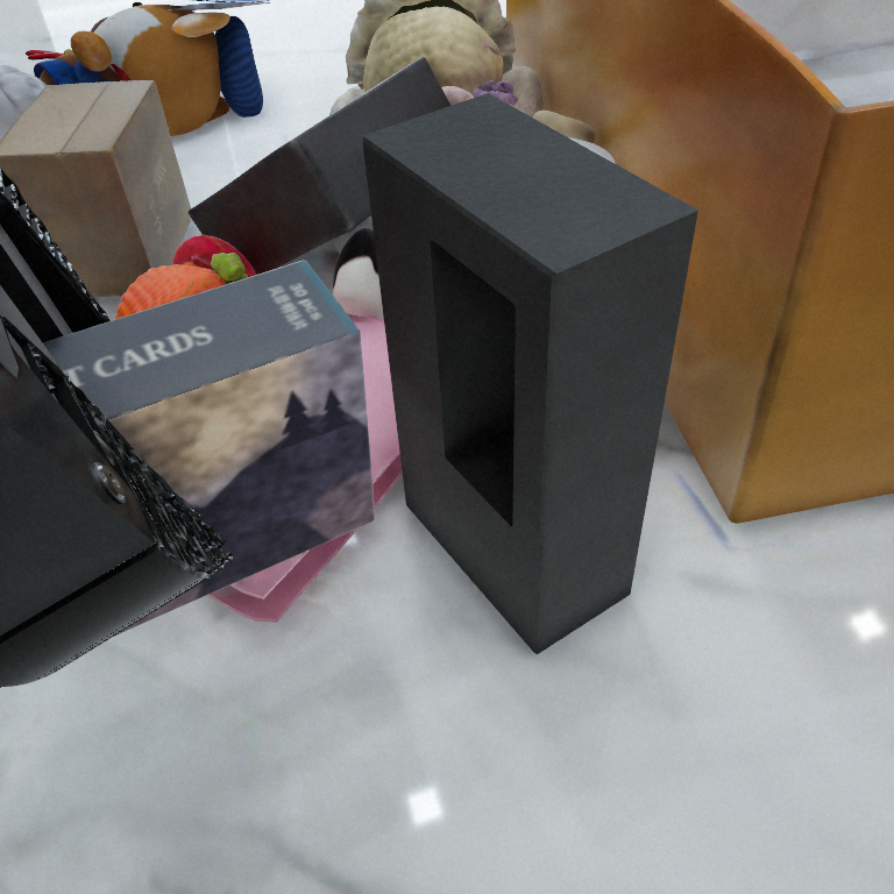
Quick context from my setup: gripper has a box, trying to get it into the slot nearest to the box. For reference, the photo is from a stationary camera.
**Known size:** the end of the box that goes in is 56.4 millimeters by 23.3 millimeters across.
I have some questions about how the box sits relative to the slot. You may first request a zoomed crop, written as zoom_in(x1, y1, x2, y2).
zoom_in(80, 70, 620, 610)
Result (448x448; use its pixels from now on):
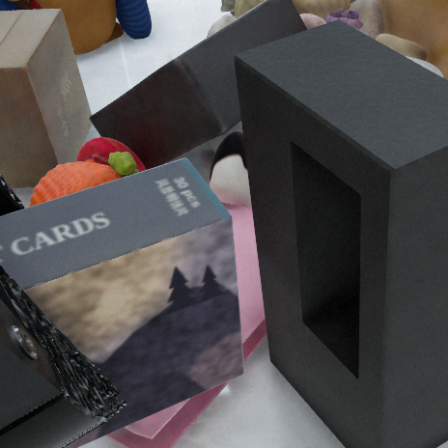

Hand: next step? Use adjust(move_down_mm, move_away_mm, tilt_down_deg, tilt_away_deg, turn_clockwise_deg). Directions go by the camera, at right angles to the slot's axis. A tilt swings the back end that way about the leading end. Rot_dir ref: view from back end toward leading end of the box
adjust(10.2, -8.4, 4, -2, -5)

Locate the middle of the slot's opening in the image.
[326, 268]

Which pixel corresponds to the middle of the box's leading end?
[219, 274]

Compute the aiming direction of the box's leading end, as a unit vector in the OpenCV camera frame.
[0.87, -0.37, 0.34]

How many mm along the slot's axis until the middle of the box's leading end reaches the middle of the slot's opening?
23 mm

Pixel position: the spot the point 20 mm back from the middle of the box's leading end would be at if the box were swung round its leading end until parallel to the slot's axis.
[145, 308]

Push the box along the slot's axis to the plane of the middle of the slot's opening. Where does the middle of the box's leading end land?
[297, 238]
